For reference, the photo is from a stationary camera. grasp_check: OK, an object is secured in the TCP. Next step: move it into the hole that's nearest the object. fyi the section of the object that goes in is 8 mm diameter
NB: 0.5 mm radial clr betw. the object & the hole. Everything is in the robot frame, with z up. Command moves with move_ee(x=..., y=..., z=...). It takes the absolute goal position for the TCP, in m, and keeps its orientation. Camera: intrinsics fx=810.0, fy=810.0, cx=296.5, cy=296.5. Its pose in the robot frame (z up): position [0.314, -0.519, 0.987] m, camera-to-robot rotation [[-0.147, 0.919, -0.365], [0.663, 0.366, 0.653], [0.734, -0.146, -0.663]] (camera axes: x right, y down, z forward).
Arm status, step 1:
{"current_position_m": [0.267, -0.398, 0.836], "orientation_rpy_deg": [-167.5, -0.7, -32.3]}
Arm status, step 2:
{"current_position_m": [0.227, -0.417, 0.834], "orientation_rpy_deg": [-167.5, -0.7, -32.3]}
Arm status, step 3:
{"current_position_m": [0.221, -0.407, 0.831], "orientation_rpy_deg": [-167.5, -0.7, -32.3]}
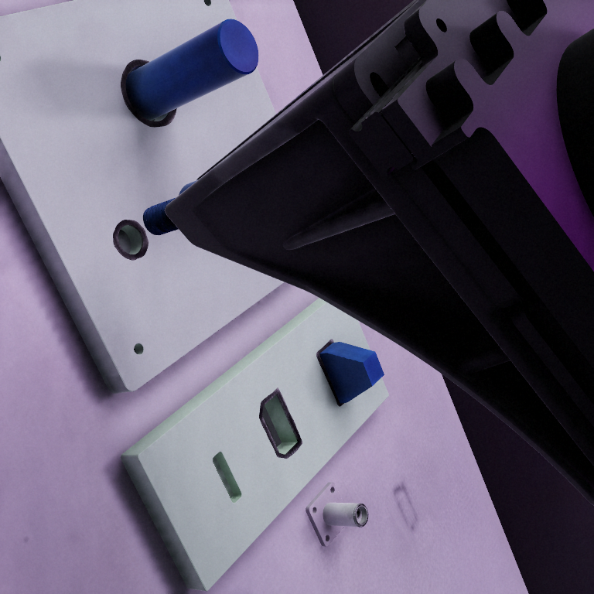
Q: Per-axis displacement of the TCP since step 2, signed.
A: [-0.006, 0.010, -0.003]
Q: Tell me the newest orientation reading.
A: [-167.5, -0.7, -32.3]
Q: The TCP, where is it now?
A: [0.221, -0.407, 0.831]
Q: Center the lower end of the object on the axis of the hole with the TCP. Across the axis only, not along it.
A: move_ee(x=0.217, y=-0.398, z=0.831)
